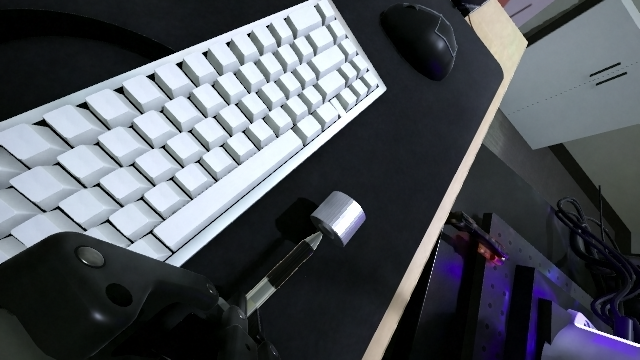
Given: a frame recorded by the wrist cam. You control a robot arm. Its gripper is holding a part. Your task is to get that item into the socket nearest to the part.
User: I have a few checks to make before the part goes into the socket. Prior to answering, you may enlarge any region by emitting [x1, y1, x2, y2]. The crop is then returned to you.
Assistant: [270, 200, 370, 300]
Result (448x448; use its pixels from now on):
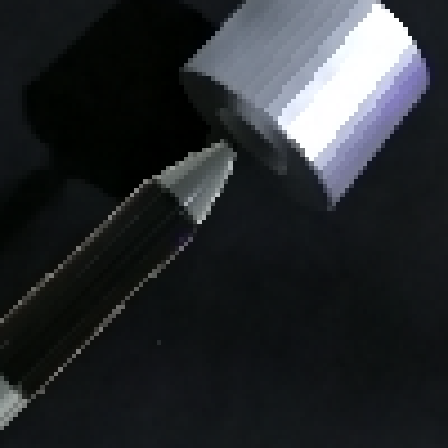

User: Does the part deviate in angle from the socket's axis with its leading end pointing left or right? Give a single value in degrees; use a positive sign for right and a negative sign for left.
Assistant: 4

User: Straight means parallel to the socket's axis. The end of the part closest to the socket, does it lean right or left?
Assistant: It leans right.

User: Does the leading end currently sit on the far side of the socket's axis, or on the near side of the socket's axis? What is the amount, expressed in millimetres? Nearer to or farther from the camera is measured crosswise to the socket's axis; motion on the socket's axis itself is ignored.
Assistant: Can't tell exactly from this view: somewhere between 3.0 mm to the near side and 11.0 mm to the far side. A closer look or another angle would help.
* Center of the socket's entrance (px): x=251, y=140
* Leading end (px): x=236, y=142
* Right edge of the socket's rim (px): x=286, y=173
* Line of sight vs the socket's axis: 77 degrees
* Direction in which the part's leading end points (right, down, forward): [0.71, -0.61, 0.35]
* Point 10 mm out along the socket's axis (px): x=211, y=186
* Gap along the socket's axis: 2.1 mm
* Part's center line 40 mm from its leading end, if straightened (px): x=56, y=345
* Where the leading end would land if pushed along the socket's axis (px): x=244, y=132
